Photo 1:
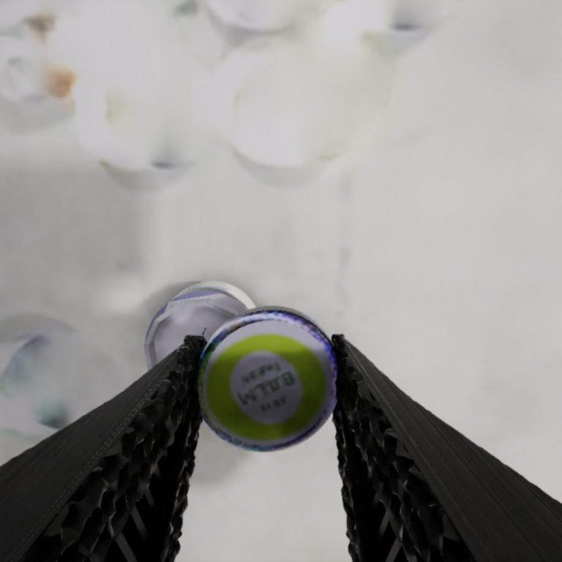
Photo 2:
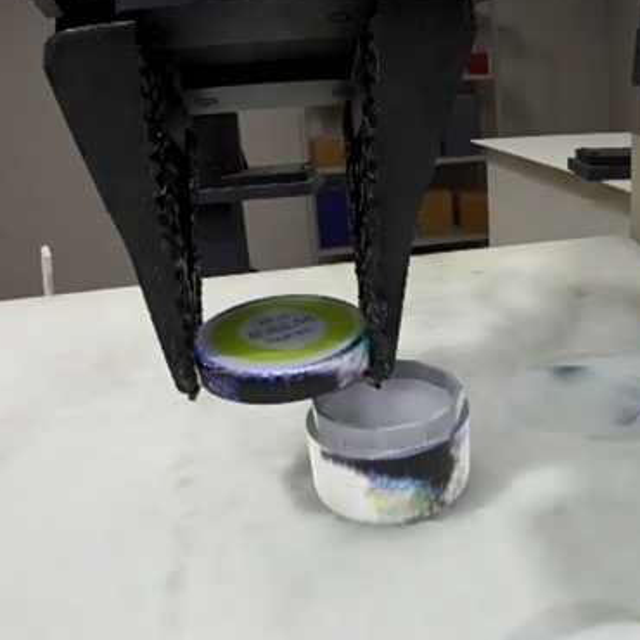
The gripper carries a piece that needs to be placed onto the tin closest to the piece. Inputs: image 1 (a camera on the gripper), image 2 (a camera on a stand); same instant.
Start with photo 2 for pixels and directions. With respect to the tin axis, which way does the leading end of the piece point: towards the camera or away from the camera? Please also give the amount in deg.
away, 4°
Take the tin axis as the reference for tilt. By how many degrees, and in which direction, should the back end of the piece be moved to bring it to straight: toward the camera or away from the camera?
4°, away from the camera
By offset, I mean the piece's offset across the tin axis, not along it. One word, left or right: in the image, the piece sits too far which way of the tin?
left
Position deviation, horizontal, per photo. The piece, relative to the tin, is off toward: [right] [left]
Left
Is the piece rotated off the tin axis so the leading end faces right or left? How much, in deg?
left, 1°
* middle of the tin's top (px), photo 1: (199, 354)
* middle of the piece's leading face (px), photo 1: (268, 374)
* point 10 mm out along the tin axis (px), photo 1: (191, 368)
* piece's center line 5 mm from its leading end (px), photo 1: (267, 382)
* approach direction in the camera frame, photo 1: [-0.04, -0.19, 0.98]
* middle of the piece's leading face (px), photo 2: (283, 355)
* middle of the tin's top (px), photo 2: (386, 390)
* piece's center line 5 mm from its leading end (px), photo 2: (281, 336)
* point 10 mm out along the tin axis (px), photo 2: (383, 352)
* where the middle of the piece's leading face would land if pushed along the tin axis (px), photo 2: (290, 400)
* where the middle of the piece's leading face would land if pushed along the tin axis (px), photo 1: (268, 358)
